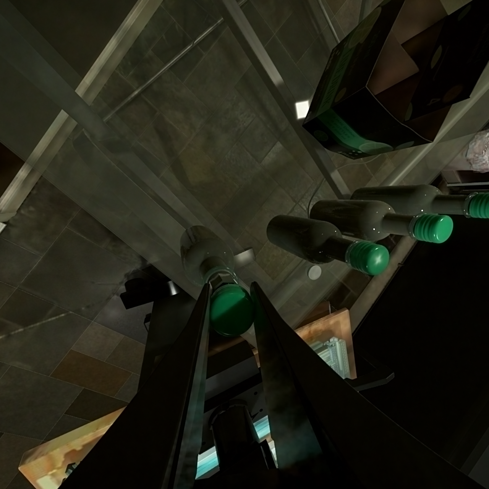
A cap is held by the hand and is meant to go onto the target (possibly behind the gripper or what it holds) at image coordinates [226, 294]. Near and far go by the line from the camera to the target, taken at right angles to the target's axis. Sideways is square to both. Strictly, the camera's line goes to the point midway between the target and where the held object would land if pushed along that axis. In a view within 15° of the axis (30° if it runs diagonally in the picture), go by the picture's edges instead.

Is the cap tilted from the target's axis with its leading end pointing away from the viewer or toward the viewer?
Away
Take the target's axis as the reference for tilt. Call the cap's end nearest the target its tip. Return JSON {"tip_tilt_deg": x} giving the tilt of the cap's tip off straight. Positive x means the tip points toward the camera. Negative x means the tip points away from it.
{"tip_tilt_deg": -15}
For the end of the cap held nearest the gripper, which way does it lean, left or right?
left
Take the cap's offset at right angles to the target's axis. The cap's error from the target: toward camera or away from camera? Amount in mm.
Away from camera, 3.6 mm.
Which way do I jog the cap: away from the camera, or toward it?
toward
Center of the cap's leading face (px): (230, 304)
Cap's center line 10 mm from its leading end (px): (231, 310)
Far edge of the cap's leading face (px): (240, 323)
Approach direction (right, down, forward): [-0.32, -0.21, 0.92]
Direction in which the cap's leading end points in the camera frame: [-0.11, -0.03, 0.99]
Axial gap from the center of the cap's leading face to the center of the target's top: 0.0075 m
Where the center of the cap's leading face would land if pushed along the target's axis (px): (227, 299)
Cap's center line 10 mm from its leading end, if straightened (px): (235, 313)
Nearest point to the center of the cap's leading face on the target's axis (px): (229, 299)
